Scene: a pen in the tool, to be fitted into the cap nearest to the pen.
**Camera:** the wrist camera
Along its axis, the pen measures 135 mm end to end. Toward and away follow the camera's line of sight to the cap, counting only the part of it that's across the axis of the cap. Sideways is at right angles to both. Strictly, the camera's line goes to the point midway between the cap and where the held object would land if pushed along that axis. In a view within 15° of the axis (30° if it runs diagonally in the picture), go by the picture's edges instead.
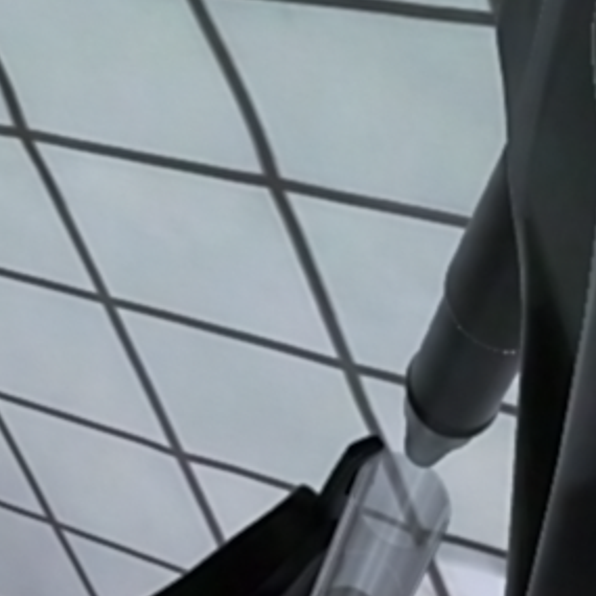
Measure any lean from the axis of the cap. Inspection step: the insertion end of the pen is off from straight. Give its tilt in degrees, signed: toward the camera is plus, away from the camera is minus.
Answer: -6°
